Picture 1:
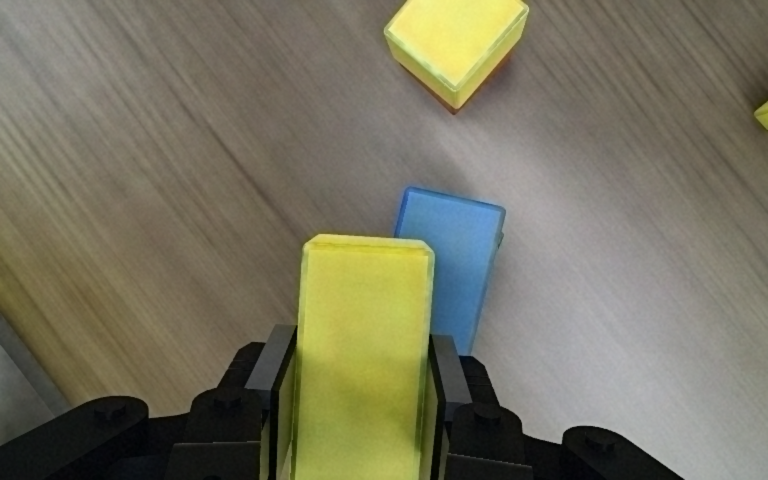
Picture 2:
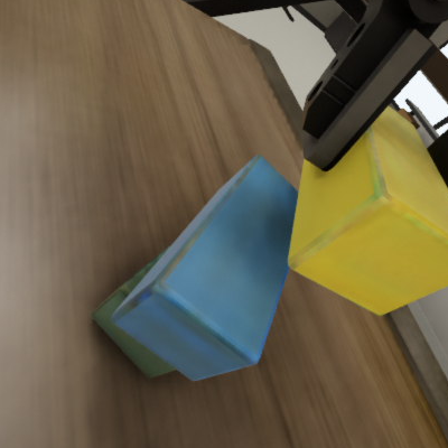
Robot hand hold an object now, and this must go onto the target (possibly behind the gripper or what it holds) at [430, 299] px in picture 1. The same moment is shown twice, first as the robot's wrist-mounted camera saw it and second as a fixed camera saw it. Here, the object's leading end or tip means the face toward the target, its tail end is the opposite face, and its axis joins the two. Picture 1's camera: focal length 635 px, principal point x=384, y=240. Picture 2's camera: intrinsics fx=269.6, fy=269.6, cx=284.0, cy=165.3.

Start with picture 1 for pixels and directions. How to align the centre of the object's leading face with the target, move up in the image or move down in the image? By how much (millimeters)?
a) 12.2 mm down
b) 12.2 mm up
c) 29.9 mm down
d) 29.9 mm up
b
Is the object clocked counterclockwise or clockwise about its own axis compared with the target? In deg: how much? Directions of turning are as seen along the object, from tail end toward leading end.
8.6 degrees counterclockwise
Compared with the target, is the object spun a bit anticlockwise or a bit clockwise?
anticlockwise
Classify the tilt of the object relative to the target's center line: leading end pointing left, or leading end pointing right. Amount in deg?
8.3 degrees left
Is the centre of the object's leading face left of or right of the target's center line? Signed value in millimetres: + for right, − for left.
-16.9
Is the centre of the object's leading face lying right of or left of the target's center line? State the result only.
Left
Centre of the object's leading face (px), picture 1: x=363, y=351
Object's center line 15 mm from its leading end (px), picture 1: x=362, y=366
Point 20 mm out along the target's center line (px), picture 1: x=425, y=309
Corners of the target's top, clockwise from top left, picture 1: x=402, y=185, x=506, y=207, x=457, y=413, x=357, y=386
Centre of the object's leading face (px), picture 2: x=334, y=205
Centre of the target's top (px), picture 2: x=260, y=229
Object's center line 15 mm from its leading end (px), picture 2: x=367, y=177
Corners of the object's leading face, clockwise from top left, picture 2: x=306, y=136, x=360, y=173, x=381, y=319, x=284, y=267
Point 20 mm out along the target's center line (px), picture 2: x=307, y=197
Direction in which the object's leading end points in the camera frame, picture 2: [-0.55, 0.63, 0.54]
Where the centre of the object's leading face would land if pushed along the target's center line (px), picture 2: x=302, y=225
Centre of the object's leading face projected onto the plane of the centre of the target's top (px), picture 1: x=371, y=340
